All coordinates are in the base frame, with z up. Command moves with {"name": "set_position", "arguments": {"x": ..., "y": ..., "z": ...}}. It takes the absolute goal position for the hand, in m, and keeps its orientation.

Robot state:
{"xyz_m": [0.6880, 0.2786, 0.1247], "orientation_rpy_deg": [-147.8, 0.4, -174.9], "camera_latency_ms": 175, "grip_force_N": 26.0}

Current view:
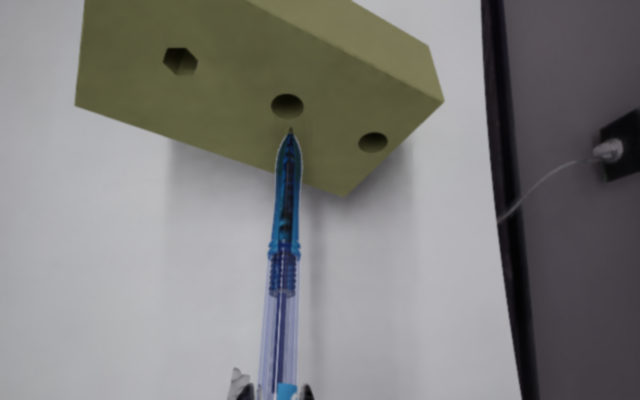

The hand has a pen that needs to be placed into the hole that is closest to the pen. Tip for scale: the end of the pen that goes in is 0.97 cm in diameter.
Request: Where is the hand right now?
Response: [0.6880, 0.2786, 0.1247]
